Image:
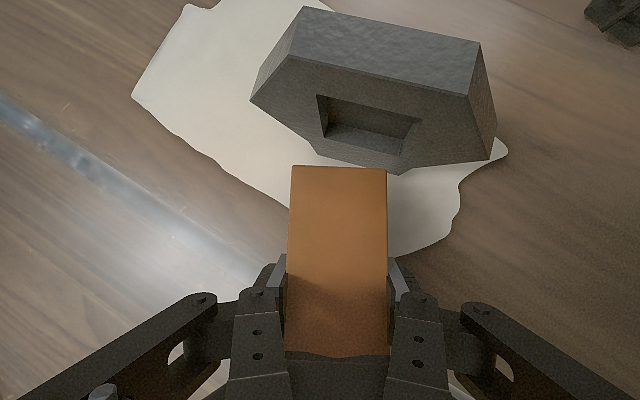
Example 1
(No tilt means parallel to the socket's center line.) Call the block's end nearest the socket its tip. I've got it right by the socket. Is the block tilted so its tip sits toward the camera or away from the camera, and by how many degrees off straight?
Tip away from the camera, 7°

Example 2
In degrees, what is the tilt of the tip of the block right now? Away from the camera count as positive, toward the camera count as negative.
+7°

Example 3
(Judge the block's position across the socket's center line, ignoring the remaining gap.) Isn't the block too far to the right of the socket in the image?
No

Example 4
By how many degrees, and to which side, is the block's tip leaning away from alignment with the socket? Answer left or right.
12 degrees, left

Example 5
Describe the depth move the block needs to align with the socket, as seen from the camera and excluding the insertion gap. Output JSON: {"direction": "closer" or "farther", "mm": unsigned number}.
{"direction": "closer", "mm": 14}
